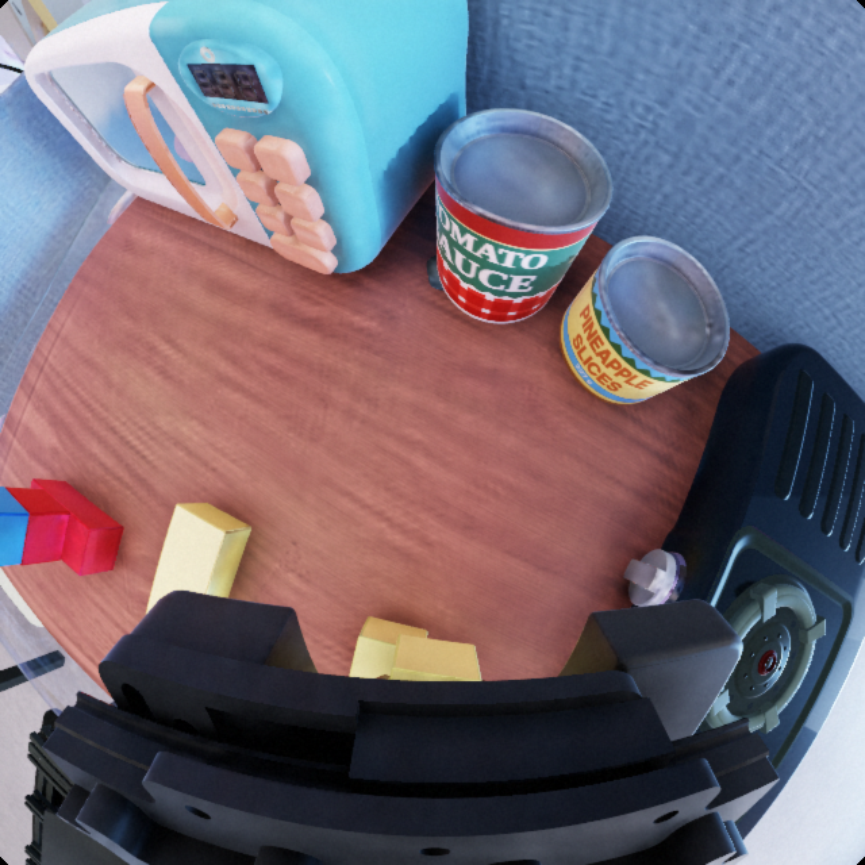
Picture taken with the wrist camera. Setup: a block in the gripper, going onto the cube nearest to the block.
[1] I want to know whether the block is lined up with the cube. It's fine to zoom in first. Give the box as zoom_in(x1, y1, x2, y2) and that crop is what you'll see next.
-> zoom_in(330, 560, 590, 820)
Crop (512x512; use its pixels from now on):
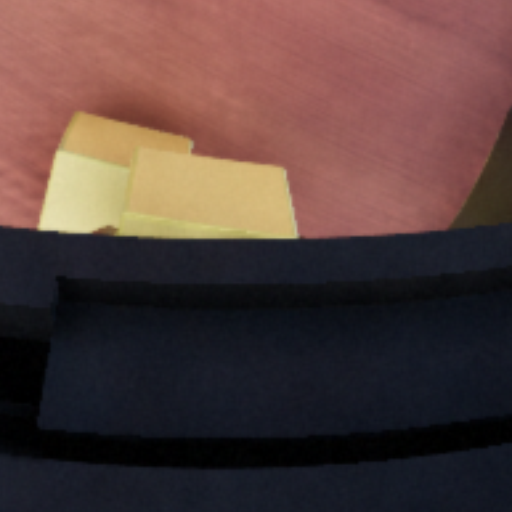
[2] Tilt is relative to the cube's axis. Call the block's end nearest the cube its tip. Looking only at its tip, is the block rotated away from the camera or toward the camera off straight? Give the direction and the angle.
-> Toward the camera, 5°
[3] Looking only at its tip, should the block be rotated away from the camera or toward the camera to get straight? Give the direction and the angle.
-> Away from the camera, 5°
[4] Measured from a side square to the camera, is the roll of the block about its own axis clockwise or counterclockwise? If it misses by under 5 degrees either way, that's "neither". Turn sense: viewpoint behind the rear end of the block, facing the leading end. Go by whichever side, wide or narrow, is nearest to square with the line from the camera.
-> Clockwise
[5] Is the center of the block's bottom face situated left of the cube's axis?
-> No
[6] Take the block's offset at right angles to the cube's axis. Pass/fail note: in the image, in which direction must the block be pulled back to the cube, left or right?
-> Left
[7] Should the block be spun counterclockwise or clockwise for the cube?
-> Clockwise
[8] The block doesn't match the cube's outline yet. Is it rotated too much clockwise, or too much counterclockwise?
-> It's rotated too much counterclockwise.
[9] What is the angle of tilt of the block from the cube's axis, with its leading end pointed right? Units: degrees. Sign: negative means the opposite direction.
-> 0
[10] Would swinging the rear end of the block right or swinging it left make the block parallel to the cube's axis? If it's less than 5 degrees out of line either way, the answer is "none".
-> none
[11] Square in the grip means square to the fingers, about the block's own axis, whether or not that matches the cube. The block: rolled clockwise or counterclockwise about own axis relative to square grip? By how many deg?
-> Clockwise, 8 degrees
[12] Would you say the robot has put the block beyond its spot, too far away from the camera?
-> No
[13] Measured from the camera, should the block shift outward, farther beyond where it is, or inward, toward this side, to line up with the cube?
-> Outward
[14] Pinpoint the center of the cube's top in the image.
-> (108, 226)
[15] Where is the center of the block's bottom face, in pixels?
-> (197, 216)
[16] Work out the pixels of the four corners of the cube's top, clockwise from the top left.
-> (55, 148), (192, 181), (160, 297), (28, 265)
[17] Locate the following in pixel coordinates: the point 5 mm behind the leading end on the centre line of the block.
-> (197, 227)
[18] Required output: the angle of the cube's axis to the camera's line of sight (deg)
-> 26 degrees
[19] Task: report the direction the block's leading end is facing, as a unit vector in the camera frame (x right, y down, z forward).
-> [0.00, 0.06, 1.00]
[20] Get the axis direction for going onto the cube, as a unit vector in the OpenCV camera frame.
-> [-0.01, 0.14, 0.99]
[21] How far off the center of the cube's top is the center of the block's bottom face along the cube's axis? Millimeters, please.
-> 5.3 mm
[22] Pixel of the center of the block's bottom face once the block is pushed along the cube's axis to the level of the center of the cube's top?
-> (197, 206)
